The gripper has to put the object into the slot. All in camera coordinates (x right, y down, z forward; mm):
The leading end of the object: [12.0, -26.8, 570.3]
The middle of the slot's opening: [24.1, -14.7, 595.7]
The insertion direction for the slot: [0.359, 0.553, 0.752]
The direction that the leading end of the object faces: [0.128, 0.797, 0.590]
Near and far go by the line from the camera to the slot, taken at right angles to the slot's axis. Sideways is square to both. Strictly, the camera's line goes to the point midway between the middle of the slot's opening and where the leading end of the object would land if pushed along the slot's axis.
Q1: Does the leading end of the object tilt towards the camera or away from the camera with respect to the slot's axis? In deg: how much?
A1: Towards, 11°

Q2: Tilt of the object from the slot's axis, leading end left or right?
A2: Left

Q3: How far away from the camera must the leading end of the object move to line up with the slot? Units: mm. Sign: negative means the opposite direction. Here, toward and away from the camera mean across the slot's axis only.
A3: 4

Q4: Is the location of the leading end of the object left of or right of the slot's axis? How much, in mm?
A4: Left, 3 mm
